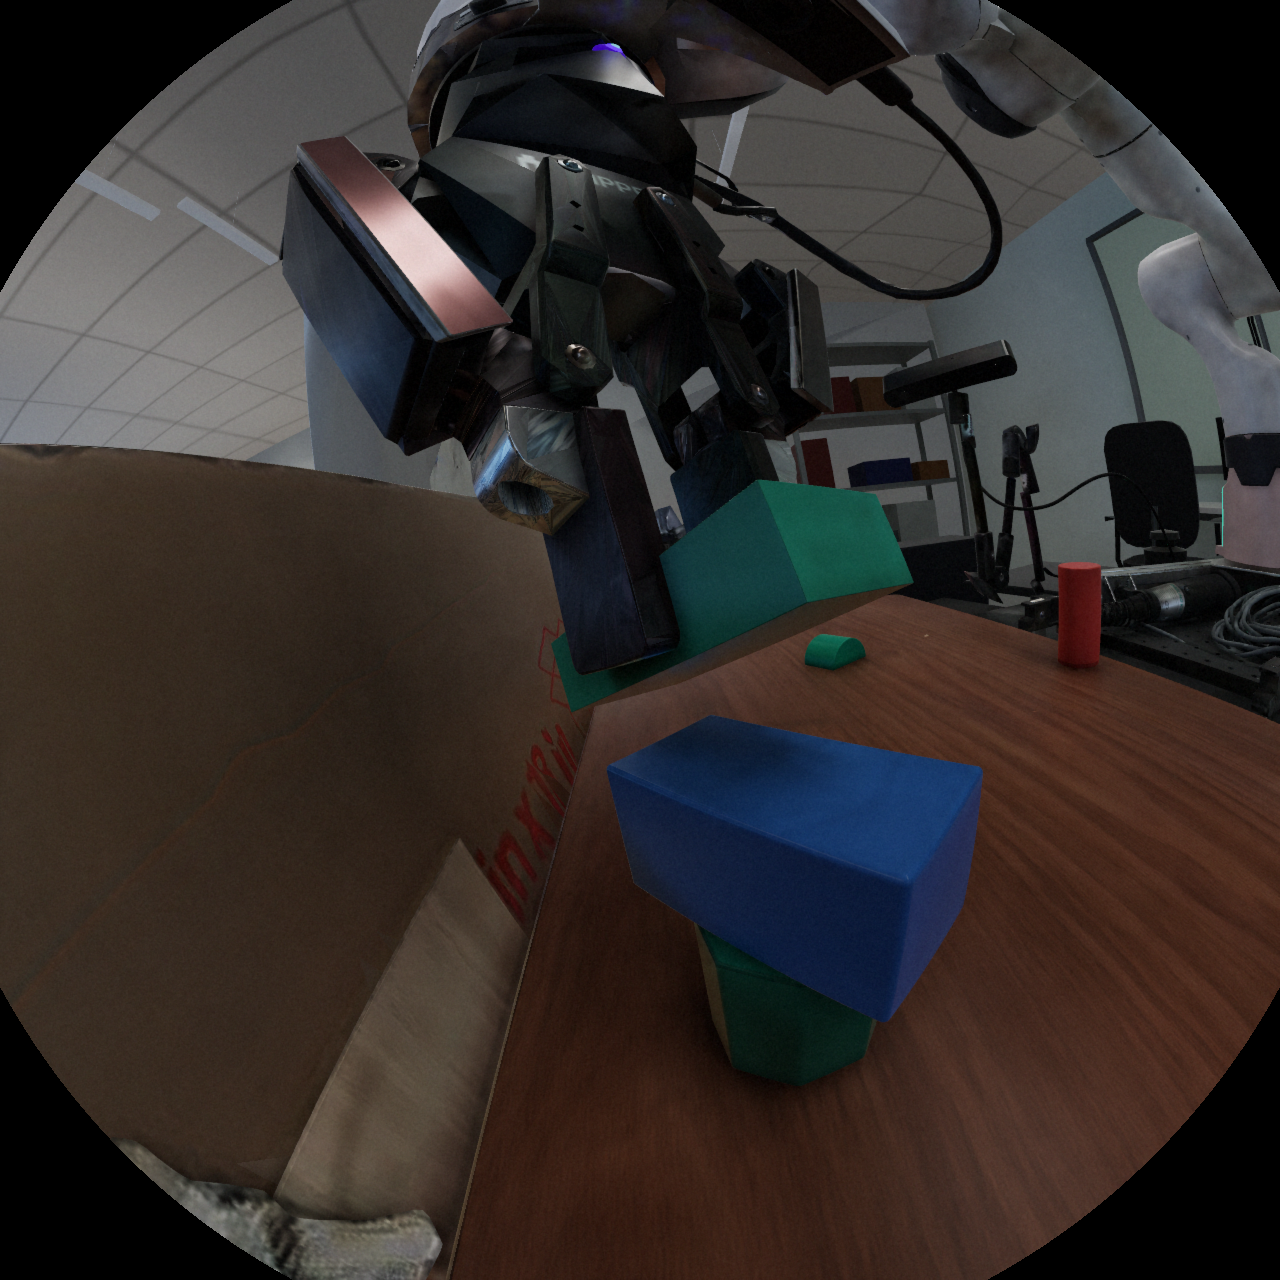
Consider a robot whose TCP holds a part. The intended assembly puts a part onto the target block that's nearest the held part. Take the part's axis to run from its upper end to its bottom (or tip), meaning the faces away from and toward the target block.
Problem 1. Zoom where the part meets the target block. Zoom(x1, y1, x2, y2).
zoom(470, 470, 1100, 1100)
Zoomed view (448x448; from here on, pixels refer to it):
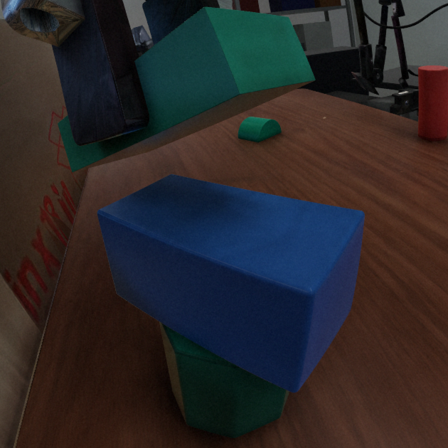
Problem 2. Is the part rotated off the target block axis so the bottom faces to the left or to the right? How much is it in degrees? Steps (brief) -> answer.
Bottom at (177, 134)
10 mm back along its center line: (163, 93)
If it were straight, that would be at (170, 91)
The difference has a component of 8.2 px to the left
At about 4.34 px/mm, that's 8.2 / 4.34 = 1.9 mm
Its upper end leans asin(1.9 / 10) = 11° that way, so its bottom points to the right
So: 11° right
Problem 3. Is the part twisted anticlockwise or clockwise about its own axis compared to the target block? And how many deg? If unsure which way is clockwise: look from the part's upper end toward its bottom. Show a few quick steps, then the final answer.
Across its bottom, its midline runs from (129, 146) to (215, 124)
Matched to the target block, that would run from (129, 146) to (215, 124)
So it's rolled about 0°
So: 0°
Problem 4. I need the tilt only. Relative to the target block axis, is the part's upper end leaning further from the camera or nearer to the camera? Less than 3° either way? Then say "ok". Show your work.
If it were straight, the part would be seen about 75° from end-on
It's seen about 94° from end-on
Its upper end leans 94 - 75 = 19° further from the camera, so its bottom points nearer to the camera
So: Further
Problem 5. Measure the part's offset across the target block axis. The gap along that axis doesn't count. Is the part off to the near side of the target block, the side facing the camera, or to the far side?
far
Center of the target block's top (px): (220, 214)
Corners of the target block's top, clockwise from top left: (93, 209), (171, 171), (367, 209), (312, 295)
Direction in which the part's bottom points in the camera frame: [0.30, 0.94, -0.16]
